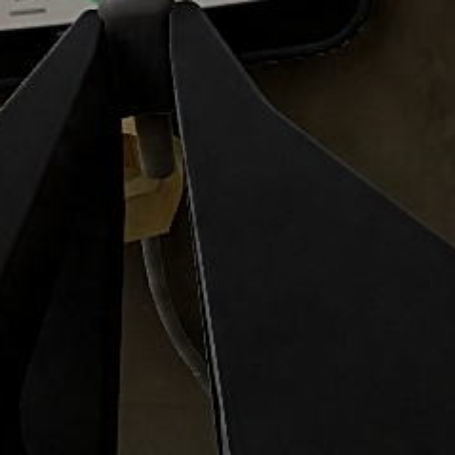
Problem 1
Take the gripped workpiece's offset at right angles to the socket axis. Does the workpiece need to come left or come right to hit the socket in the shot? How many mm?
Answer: Left, 4.8 mm
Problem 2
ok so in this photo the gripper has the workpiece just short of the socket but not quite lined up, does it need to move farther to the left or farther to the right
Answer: farther to the left
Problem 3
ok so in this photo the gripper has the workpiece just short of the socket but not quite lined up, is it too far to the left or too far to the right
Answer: too far to the right
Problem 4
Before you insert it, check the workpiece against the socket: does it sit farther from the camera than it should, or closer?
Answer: Closer
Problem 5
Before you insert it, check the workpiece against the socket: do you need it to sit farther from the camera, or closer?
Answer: Farther
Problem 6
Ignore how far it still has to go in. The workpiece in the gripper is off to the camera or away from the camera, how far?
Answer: To the camera, 4.7 mm.
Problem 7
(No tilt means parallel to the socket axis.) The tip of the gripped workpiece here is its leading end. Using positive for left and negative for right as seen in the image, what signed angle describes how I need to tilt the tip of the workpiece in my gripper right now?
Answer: -5°
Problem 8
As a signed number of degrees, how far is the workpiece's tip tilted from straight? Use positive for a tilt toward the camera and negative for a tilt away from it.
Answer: +14°
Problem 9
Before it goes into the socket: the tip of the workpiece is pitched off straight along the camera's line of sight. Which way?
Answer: Toward the lens
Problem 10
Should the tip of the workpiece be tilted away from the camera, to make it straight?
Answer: Yes
